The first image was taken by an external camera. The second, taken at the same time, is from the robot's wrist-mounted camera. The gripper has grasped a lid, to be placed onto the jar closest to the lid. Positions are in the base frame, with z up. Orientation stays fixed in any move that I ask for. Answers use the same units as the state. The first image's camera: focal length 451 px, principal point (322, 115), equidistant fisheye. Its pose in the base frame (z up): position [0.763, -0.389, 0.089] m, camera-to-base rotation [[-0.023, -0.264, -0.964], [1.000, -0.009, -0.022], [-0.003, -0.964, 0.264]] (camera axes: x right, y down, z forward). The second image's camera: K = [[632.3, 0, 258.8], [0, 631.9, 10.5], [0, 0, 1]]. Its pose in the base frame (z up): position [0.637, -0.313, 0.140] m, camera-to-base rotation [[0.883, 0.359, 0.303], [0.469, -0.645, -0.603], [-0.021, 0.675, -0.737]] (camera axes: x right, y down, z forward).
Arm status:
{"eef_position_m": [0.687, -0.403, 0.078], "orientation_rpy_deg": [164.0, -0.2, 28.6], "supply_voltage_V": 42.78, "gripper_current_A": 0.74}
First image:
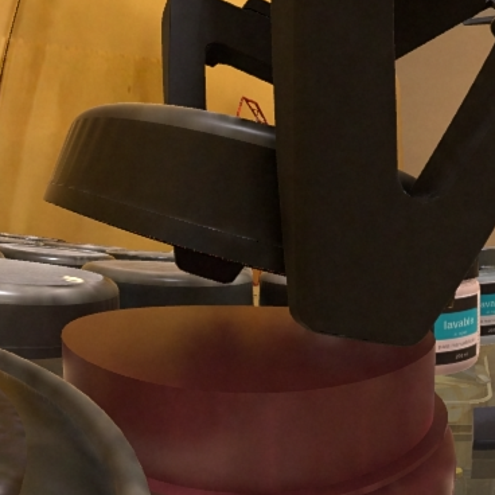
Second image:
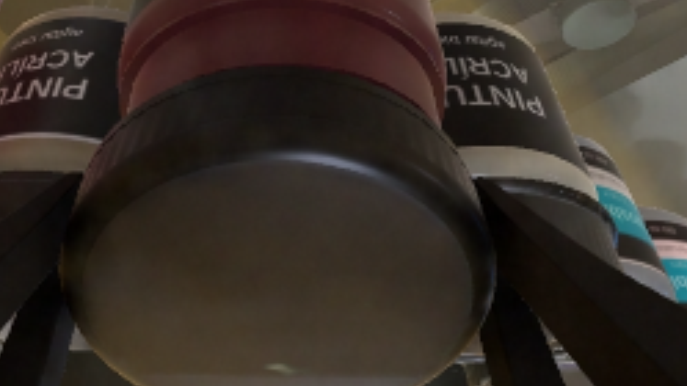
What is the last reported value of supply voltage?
42.78 V
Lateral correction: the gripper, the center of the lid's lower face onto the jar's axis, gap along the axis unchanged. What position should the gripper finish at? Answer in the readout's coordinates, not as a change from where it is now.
[0.688, -0.402, 0.078]
